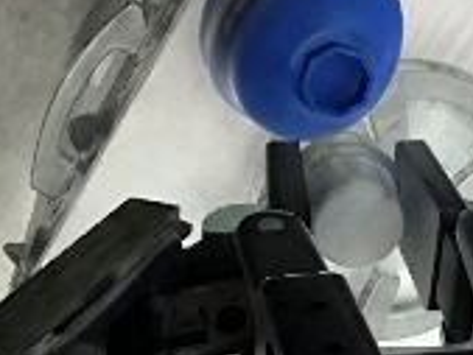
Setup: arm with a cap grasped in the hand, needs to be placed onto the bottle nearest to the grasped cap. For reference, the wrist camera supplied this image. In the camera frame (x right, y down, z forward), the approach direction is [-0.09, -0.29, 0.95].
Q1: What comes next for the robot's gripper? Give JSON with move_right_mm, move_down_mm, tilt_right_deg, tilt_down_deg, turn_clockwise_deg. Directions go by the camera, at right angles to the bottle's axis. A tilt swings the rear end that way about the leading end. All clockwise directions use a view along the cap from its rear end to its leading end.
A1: {"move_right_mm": 6.2, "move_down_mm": -13.9, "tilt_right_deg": 5, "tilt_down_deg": -1, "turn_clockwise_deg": 0}
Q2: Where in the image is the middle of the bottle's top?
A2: (339, 83)
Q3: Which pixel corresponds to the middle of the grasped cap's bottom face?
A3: (342, 180)
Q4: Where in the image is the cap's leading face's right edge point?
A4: (395, 179)
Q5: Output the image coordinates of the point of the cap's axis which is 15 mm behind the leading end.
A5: (352, 210)
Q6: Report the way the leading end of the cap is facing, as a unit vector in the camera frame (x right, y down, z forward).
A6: [-0.01, -0.32, 0.95]
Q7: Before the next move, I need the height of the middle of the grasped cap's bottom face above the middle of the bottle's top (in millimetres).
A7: 31.3
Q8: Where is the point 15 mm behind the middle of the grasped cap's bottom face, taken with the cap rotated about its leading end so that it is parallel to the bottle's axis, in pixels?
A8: (358, 208)
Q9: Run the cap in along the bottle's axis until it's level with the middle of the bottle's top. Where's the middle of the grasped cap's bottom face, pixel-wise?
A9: (313, 134)
